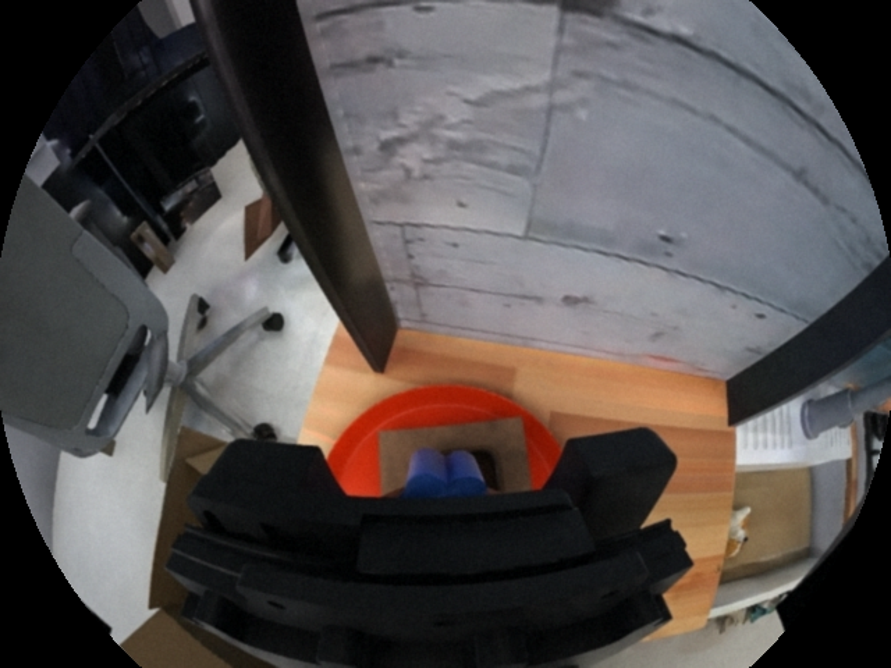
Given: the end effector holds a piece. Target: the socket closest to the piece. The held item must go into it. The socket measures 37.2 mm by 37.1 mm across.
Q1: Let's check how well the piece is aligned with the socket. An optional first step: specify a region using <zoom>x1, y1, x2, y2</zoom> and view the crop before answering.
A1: <zoom>350, 390, 530, 570</zoom>
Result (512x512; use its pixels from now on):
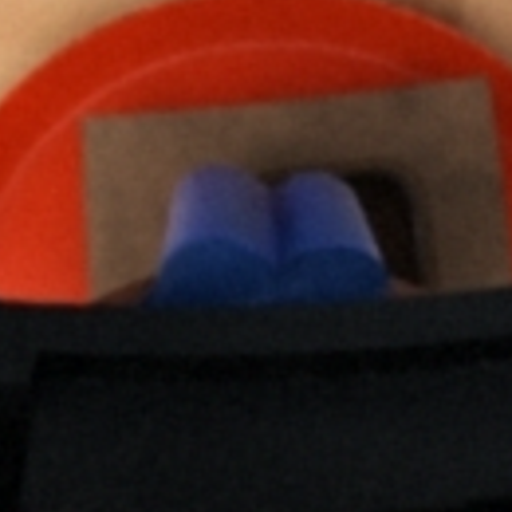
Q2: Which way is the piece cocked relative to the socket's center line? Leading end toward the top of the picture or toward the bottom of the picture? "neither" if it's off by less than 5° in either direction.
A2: Up
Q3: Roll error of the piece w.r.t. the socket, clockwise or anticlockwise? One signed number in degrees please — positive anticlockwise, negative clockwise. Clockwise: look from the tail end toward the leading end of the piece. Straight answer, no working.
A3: -11
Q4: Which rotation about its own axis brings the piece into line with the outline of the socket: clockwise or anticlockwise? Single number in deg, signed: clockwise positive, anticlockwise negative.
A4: -11
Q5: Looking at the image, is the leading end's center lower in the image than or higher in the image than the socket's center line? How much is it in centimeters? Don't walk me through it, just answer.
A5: 0.07 cm higher
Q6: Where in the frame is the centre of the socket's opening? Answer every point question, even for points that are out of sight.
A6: [338, 255]
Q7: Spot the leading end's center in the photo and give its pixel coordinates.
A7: [261, 253]
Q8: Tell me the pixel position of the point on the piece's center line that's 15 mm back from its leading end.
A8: [263, 284]
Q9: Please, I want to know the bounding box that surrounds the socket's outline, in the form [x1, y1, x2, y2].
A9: [246, 162, 433, 345]
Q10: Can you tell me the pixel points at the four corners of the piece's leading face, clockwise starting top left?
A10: [176, 159], [364, 175], [342, 338], [162, 324]
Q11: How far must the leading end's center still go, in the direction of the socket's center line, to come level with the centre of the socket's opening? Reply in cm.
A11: Can't tell exactly from nearly end-on: about 0.50 to 2.50 cm. A side view would settle it.
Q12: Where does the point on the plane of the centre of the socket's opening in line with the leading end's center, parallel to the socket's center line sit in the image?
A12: [269, 252]
